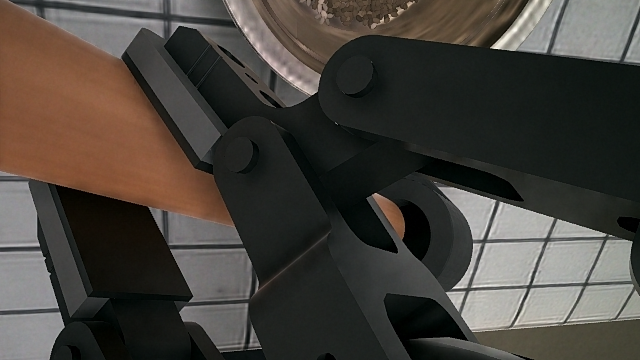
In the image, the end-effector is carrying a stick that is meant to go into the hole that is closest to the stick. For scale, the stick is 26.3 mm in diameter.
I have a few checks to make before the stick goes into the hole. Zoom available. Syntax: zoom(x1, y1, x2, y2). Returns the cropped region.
zoom(320, 160, 480, 320)
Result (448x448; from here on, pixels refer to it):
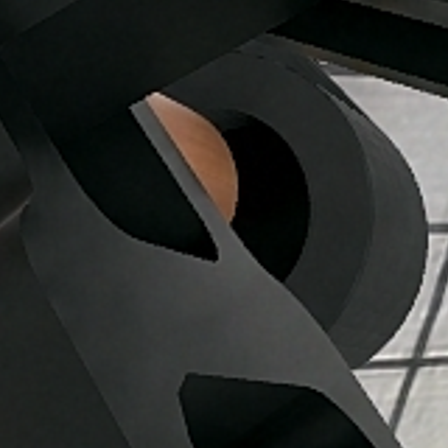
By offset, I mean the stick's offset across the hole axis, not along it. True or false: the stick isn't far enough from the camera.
False
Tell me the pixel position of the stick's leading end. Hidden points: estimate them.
(158, 192)
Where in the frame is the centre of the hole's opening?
(206, 211)
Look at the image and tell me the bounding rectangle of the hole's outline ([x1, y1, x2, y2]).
[111, 107, 310, 319]
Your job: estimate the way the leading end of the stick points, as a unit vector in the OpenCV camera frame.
[0.52, 0.24, 0.82]
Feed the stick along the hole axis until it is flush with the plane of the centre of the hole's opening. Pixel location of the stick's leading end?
(160, 193)
